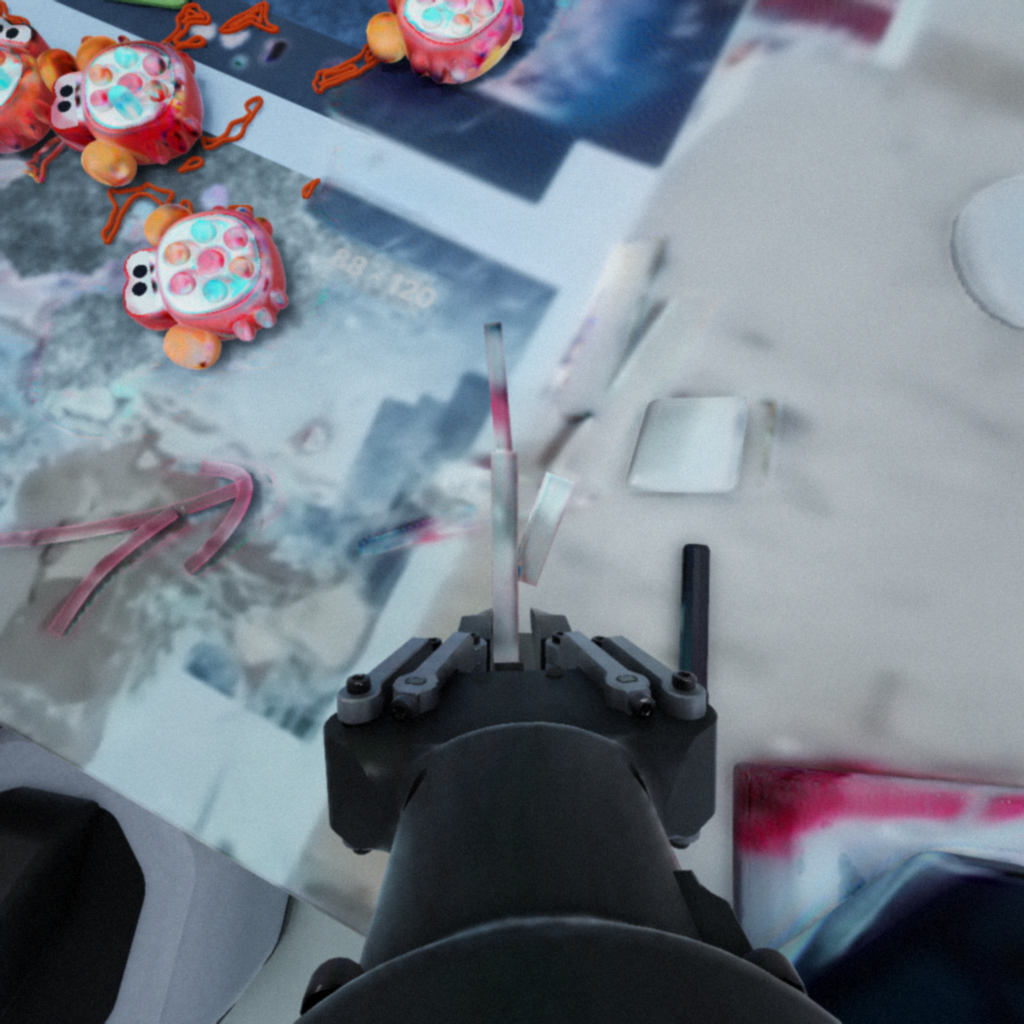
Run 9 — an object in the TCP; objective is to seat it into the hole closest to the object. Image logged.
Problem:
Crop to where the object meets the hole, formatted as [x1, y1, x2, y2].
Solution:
[440, 570, 550, 680]
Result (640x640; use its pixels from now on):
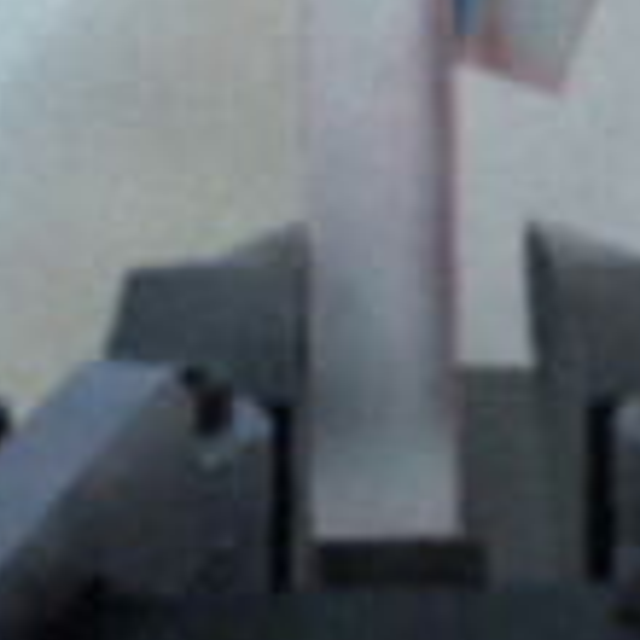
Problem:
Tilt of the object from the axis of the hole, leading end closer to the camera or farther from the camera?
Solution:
closer
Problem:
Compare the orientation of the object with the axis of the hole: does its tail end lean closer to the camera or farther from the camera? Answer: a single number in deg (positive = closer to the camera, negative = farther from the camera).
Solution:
-4
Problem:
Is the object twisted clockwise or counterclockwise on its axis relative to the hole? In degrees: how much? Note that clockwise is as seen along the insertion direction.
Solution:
1° counterclockwise
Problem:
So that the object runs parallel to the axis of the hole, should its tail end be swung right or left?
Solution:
right
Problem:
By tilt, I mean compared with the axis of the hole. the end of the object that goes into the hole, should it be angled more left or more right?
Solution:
left
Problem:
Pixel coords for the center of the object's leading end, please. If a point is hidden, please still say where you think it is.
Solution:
(382, 514)
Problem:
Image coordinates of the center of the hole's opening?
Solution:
(403, 575)
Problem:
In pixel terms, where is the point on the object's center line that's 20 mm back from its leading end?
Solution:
(375, 270)
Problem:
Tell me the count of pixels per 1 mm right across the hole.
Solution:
12.8
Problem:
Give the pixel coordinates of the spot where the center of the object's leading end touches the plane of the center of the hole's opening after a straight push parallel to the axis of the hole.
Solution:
(379, 577)
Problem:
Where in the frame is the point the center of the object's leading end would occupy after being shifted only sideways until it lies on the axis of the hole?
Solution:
(406, 512)
